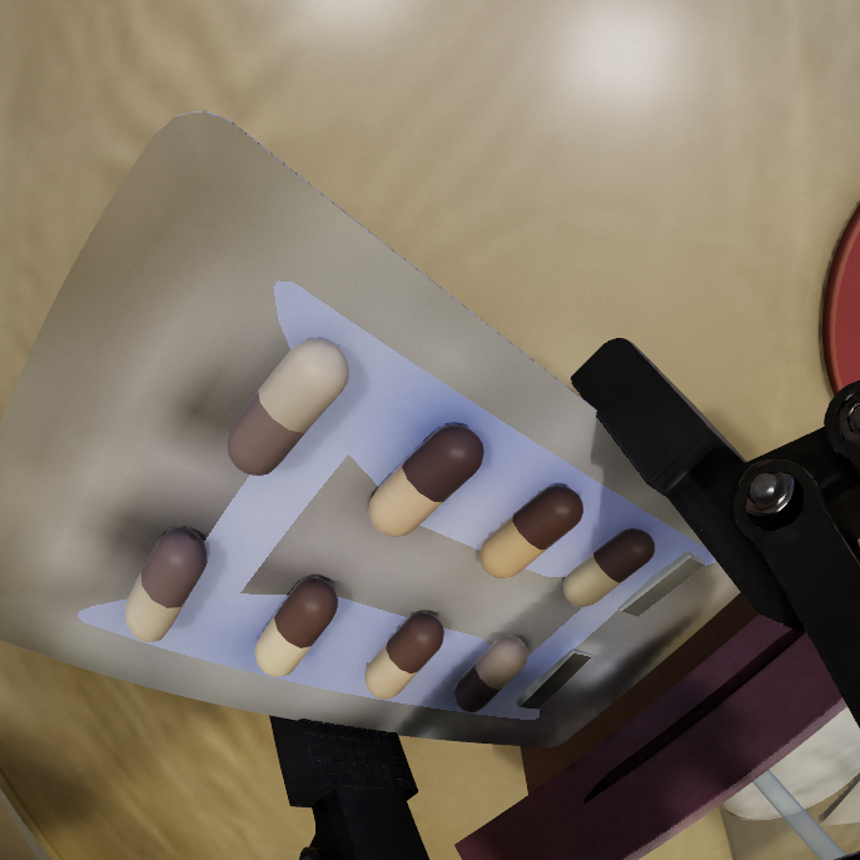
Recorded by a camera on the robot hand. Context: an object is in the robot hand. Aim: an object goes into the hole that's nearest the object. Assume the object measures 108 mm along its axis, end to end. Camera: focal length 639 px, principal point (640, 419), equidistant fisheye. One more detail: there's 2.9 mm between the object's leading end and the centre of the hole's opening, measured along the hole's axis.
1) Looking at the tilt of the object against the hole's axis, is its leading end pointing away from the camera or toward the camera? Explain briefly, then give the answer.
If it were straight, the object would be seen about 22° from end-on
It's seen about 29° from end-on
Its rear end leans 29 - 22 = 7° away from the camera, so its leading end points toward the camera
Final answer: toward
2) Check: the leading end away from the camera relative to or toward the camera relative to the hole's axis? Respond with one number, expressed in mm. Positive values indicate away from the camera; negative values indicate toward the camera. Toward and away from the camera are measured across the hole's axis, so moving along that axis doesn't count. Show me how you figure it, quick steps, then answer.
Leading end at (666, 658), hole at (695, 714)
Gap along the axis ≈ 2.9 mm
Pushed straight in, it lands at (671, 659)
Its miss has a component of 27.5 px away from the camera
Scale that way ≈ 4.97 px/mm
Offset = 27.5 / 4.97 = 5.5 mm
Final answer: +5.5
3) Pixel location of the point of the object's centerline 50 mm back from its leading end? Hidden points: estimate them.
(477, 607)
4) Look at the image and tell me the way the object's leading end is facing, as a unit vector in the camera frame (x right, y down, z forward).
[0.51, 0.42, 0.75]
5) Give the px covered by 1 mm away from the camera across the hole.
5.1
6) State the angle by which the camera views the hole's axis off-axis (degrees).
19°
